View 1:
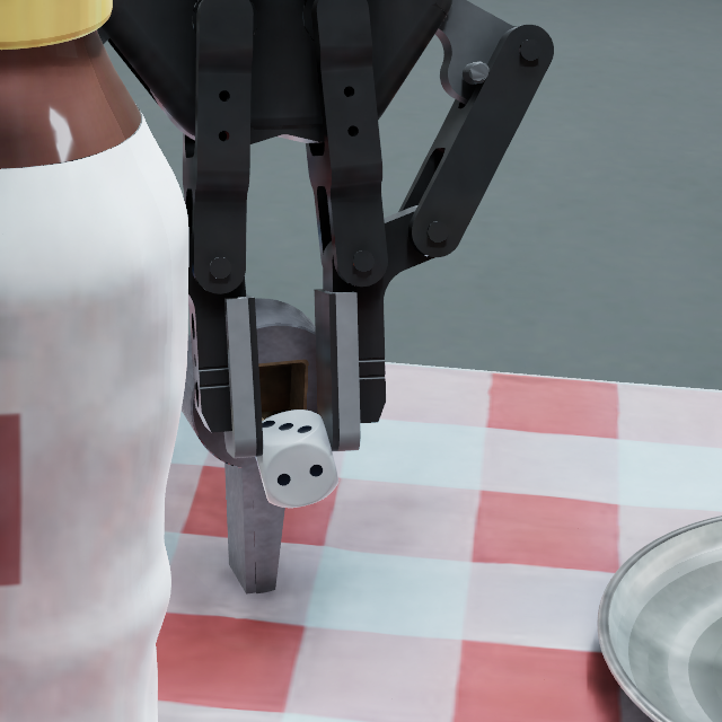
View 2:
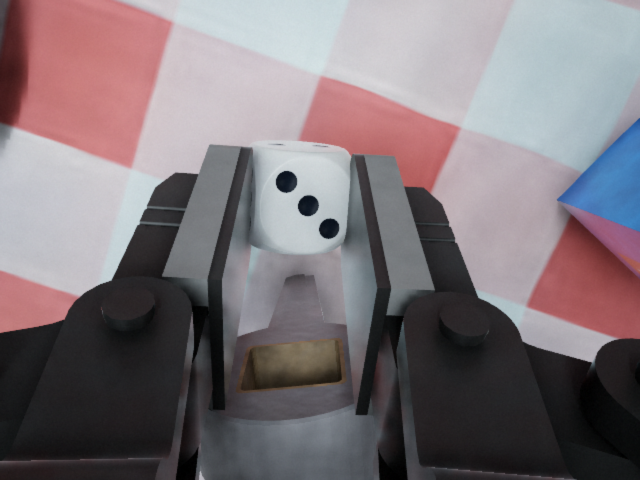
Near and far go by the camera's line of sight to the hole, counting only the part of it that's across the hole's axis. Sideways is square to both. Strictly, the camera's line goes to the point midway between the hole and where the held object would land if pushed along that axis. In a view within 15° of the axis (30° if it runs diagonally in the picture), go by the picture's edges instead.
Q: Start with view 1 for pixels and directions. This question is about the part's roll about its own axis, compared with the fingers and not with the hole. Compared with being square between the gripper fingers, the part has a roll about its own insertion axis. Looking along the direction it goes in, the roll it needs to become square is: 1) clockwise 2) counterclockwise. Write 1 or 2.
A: 1
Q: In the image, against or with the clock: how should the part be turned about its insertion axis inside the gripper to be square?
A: with the clock
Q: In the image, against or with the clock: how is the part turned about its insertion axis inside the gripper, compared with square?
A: against the clock
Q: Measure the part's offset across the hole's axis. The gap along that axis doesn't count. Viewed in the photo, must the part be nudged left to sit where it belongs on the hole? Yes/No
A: No
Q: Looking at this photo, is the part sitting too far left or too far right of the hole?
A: It's sitting too far left.
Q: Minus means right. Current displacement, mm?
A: 2.3 mm
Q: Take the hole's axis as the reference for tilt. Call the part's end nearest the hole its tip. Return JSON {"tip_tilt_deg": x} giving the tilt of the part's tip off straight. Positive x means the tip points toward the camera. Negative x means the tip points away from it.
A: {"tip_tilt_deg": -6}
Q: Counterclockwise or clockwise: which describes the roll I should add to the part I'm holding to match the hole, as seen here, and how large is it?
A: Clockwise, 15°.
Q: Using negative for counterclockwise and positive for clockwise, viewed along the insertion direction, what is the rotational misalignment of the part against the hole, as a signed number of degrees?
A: -15°
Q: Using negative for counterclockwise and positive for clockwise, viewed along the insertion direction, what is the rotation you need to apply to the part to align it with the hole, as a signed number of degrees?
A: +15°
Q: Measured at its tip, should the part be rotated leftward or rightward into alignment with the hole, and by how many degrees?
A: Leftward, 7°
